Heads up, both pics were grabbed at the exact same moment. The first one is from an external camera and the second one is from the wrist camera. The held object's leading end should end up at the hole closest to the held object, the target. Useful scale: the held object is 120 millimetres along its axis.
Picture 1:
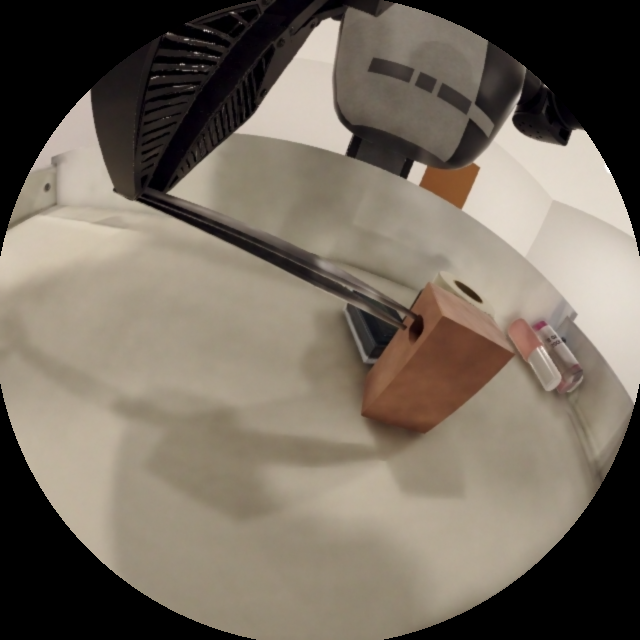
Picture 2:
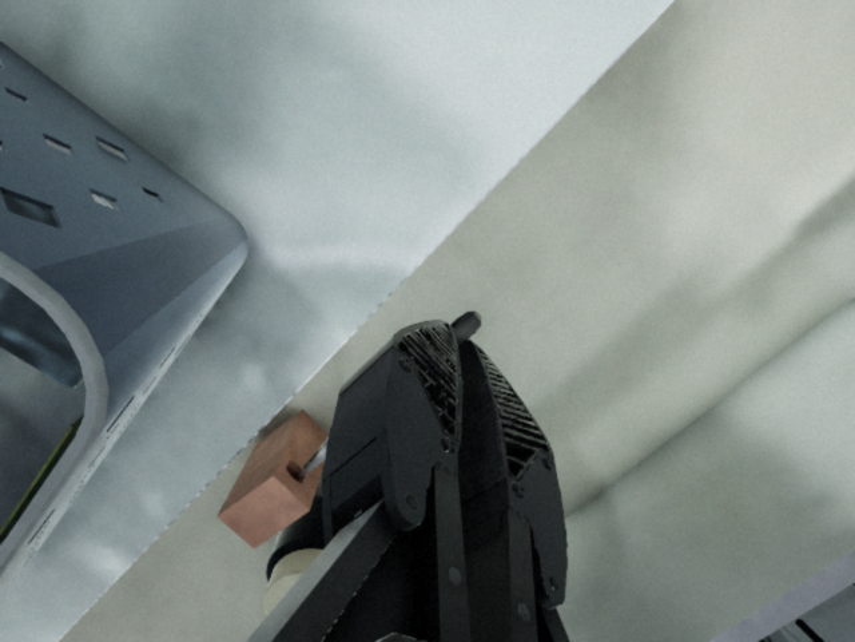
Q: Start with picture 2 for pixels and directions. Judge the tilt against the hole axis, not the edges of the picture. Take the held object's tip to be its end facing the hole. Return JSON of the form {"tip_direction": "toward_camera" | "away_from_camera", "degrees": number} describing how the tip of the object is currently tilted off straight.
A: {"tip_direction": "away_from_camera", "degrees": 14}

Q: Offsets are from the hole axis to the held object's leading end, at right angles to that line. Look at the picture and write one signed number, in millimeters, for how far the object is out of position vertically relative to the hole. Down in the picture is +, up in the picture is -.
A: +1.7 mm

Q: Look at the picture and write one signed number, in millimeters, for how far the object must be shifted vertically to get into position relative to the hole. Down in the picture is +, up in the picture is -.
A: -1.7 mm

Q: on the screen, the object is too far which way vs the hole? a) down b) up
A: a
